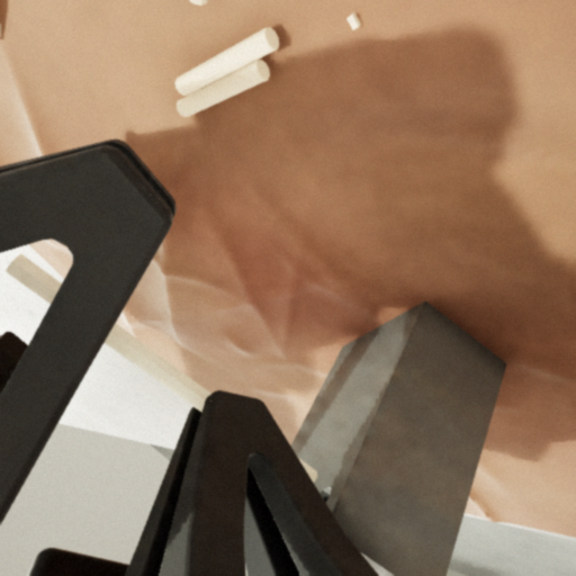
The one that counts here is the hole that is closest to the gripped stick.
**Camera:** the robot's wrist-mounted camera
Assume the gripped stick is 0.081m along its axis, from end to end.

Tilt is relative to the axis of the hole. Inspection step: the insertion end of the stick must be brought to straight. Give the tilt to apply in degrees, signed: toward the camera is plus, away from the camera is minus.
11.6°
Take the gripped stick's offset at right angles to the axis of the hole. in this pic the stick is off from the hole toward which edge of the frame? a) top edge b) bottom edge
a
